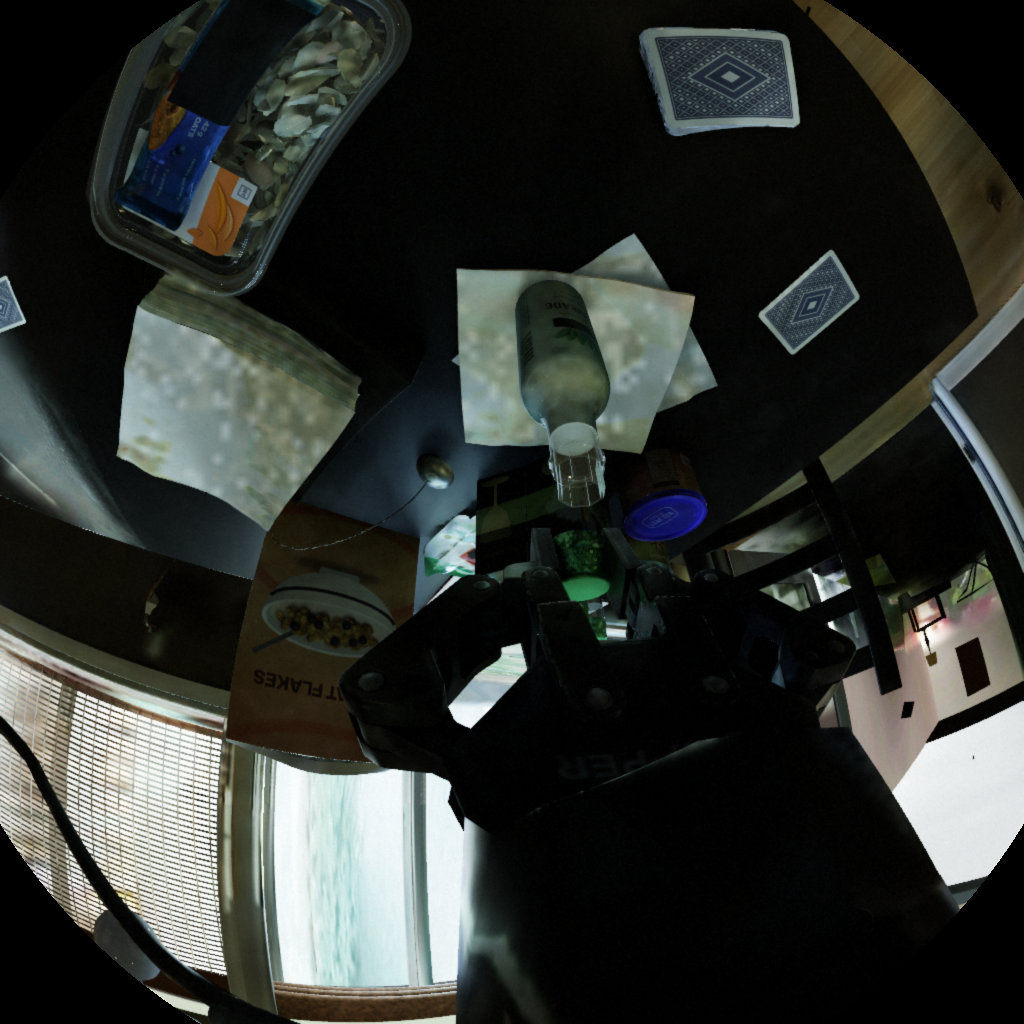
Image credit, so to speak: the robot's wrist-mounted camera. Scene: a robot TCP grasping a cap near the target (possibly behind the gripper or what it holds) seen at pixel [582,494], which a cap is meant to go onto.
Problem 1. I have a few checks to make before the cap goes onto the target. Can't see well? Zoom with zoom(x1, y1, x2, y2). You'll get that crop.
zoom(500, 470, 670, 640)
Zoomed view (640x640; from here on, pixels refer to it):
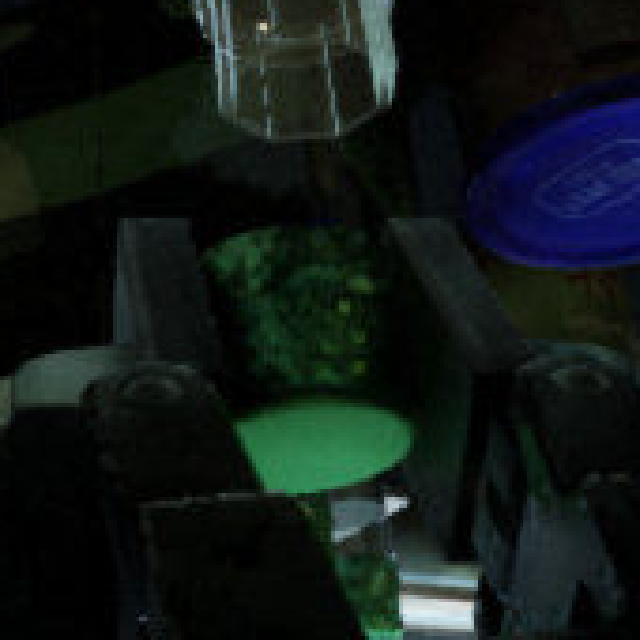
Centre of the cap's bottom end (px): (284, 286)
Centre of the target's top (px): (310, 91)
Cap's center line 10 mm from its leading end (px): (296, 367)
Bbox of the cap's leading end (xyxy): [169, 222, 399, 342]
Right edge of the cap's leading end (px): (399, 268)
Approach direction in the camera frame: [-0.02, -0.83, 0.55]
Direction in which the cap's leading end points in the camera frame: [-0.04, -0.81, 0.58]
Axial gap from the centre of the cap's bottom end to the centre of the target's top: 20.8 mm
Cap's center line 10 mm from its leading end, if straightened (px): (293, 369)
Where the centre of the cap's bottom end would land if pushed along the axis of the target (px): (266, 128)
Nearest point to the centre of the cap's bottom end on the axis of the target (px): (332, 252)

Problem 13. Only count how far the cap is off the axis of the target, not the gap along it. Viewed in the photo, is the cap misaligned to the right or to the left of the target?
Left

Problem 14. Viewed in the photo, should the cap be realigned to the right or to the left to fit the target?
Right

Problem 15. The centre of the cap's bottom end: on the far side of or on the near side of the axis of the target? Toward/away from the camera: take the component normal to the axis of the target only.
Far side

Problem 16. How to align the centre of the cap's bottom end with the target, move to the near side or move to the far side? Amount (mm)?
Near side, 6.2 mm

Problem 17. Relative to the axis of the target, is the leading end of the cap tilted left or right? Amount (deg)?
Left, 2 degrees
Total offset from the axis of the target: 8.3 mm
